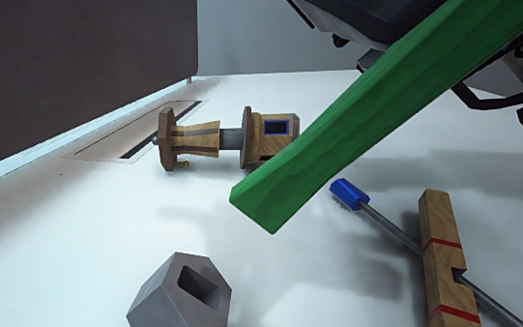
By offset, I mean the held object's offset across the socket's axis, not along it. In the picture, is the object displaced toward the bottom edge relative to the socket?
No

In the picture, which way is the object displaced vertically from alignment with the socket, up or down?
Up
